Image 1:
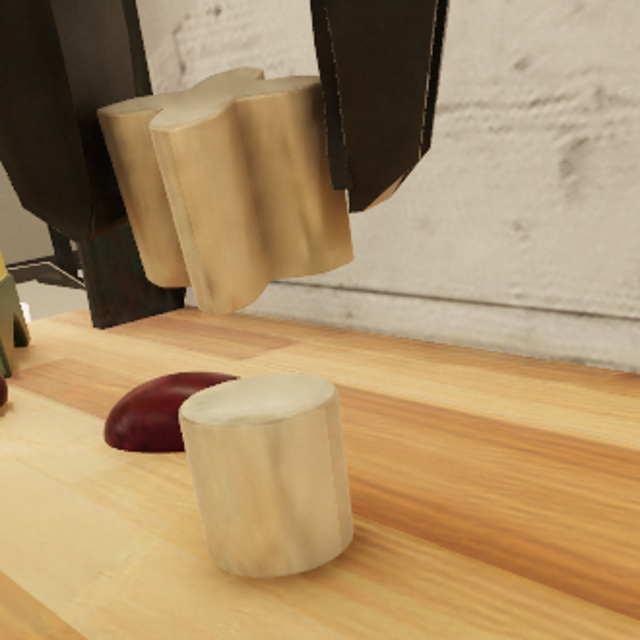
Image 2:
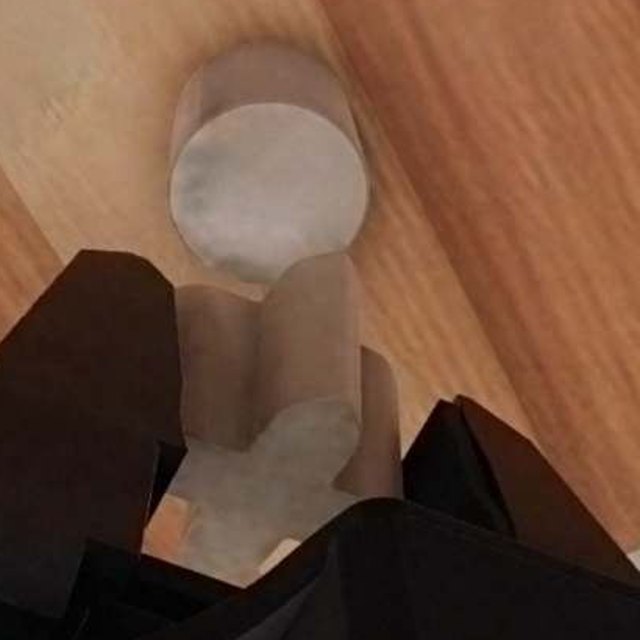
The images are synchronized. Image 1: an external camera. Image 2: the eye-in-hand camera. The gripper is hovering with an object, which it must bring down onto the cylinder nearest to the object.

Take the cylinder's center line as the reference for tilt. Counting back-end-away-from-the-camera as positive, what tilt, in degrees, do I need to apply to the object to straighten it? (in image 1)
11.5 degrees
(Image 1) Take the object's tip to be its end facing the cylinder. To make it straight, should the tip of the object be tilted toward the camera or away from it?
The tip should be tilted 11.5° toward the camera.
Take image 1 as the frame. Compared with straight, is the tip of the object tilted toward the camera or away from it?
The tip is tilted 11.5° away from the camera.
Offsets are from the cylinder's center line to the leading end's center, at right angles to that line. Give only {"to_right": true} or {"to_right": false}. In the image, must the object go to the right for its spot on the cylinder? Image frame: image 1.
{"to_right": false}
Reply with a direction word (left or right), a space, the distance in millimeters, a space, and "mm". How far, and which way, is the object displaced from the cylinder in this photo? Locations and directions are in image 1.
right 1.8 mm
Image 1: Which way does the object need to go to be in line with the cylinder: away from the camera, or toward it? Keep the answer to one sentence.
It needs to go away from the camera.
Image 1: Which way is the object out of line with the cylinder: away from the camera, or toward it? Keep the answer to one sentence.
It is out of line toward the camera.
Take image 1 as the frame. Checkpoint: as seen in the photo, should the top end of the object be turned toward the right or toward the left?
right
